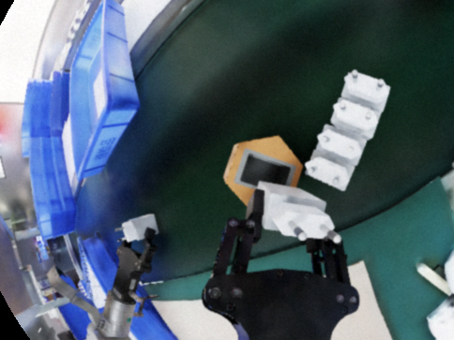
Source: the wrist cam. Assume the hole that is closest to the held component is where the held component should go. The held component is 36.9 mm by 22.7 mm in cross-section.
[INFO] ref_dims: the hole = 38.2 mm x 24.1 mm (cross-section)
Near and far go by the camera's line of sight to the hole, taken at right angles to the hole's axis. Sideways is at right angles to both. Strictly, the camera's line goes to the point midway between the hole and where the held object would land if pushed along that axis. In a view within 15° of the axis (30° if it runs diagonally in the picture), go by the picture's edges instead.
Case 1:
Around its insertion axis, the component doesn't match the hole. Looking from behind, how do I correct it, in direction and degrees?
Clockwise by 7°
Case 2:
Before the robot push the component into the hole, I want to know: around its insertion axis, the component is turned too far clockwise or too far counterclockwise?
Too far counterclockwise
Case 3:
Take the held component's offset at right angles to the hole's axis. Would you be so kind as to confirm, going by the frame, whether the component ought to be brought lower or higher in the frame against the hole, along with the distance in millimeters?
Higher, 12.9 mm
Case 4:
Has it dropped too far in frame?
Yes
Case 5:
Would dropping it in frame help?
No
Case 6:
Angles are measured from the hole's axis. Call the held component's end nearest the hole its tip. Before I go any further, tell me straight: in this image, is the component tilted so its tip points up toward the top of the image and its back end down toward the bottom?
Yes
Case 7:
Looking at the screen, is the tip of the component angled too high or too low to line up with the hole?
Too high
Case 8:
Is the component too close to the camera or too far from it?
Too far
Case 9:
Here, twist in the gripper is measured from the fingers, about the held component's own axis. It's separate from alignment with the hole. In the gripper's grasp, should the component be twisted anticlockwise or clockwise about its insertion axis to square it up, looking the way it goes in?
Clockwise
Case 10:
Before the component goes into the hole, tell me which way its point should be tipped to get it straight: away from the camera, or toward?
Toward
